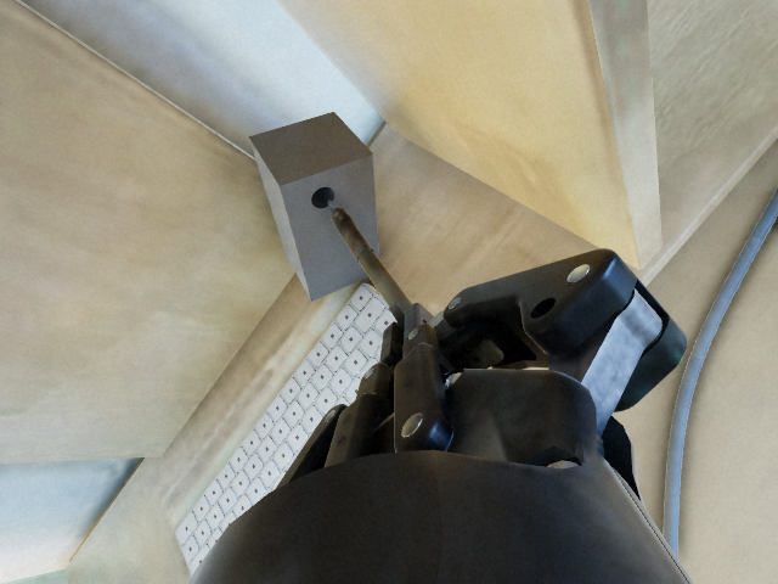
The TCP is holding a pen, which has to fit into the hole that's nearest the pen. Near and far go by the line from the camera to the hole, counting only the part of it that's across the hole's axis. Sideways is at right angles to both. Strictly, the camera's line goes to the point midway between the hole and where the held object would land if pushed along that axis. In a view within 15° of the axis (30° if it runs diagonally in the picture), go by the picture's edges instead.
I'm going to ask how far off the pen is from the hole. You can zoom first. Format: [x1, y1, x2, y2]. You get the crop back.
[260, 140, 390, 270]
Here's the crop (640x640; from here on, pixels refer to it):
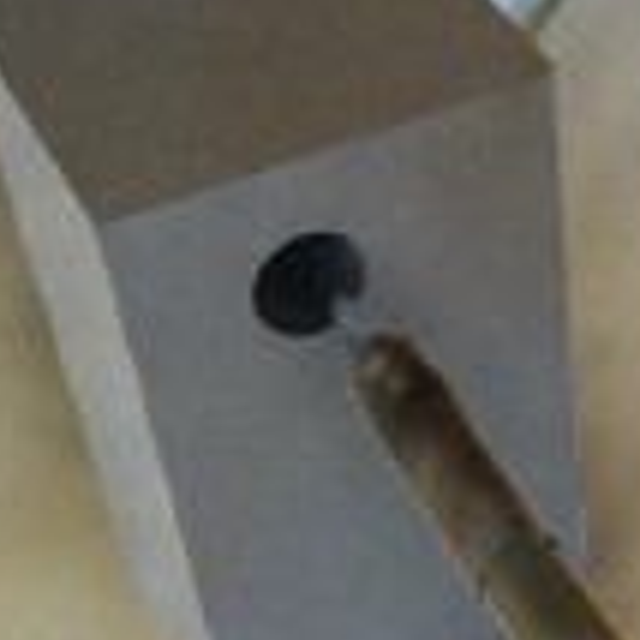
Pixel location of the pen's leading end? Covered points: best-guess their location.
(340, 304)
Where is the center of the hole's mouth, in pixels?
(310, 285)
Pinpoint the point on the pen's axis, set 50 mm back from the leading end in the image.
(526, 572)
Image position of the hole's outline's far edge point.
(338, 323)
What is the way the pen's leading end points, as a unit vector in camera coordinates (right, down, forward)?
[-0.47, -0.68, 0.56]
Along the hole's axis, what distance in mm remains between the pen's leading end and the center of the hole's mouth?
10.3 mm
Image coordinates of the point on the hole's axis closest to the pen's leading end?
(344, 332)
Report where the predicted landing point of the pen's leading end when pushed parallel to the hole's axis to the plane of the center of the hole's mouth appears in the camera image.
(306, 256)
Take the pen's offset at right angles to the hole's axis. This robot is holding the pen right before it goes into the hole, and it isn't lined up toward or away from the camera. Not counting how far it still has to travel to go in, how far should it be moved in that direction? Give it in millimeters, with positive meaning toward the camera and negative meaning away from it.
-4.0 mm
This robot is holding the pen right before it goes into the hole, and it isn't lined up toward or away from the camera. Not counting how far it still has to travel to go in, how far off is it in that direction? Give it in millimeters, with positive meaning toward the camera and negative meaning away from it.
+4.0 mm
